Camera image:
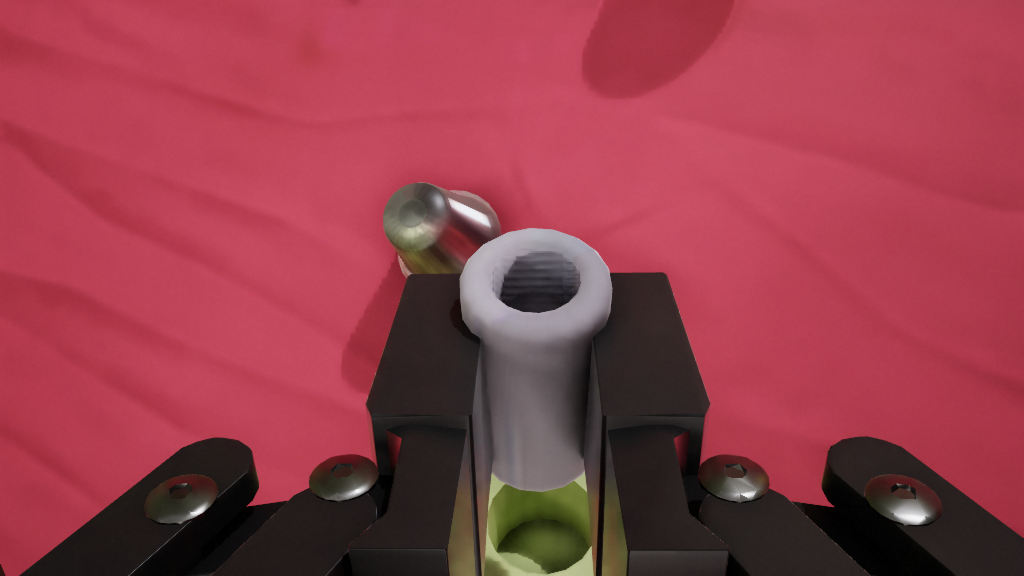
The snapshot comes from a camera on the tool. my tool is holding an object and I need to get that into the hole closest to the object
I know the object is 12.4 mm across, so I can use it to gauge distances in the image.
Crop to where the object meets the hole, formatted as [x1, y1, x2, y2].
[280, 96, 760, 576]
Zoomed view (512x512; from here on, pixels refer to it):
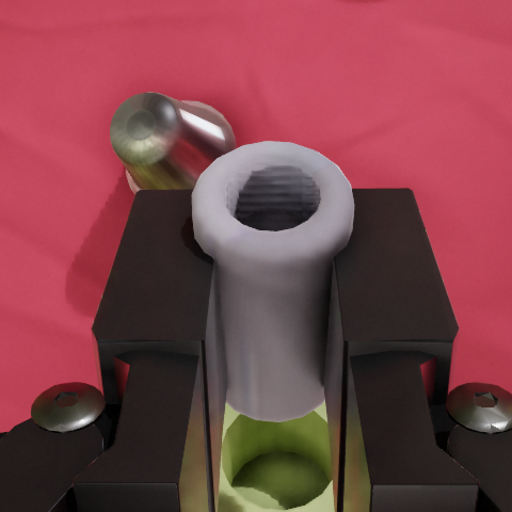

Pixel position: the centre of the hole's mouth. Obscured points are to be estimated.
(279, 452)

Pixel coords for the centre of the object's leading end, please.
(274, 367)

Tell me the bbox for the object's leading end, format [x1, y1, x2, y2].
[209, 313, 338, 425]

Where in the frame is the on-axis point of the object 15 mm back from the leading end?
(273, 272)

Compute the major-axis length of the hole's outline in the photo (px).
118

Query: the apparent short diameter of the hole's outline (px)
109

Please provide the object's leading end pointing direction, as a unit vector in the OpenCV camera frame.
[0.03, 0.66, 0.75]

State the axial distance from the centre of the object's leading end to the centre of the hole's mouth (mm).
22.0

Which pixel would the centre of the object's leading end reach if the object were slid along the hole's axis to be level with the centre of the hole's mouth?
(278, 467)

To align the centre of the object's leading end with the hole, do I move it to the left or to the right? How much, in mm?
0.2 mm right

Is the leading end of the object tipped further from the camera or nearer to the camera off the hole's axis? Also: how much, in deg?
1° nearer

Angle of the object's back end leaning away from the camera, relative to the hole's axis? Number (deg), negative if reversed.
1

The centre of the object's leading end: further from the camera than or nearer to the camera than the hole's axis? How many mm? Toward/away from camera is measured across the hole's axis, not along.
1.8 mm nearer

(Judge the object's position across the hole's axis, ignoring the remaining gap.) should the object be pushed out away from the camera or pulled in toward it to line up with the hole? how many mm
pushed out away from the camera, 1.8 mm

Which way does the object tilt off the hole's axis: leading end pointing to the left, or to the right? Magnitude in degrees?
1° left
